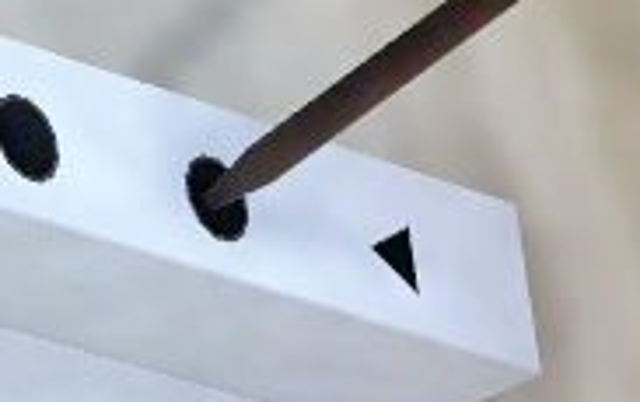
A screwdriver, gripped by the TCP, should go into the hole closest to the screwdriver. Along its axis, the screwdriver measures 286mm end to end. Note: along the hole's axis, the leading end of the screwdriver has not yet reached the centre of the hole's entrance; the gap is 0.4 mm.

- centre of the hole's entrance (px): (217, 198)
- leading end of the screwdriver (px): (204, 206)
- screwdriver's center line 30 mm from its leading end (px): (398, 63)
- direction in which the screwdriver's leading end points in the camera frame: [-0.69, 0.51, 0.51]
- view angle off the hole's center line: 54.6°
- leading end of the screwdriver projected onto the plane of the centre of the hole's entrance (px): (201, 207)
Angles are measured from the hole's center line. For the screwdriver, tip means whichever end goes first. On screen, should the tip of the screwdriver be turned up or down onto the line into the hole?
up
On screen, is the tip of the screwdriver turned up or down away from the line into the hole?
down
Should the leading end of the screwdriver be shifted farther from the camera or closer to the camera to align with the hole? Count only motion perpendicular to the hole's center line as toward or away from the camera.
farther
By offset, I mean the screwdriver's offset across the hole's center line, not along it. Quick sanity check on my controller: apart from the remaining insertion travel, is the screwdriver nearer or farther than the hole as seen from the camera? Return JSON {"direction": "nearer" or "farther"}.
{"direction": "nearer"}
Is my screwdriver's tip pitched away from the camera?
No.
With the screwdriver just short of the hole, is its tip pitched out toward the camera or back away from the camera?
Out toward the camera
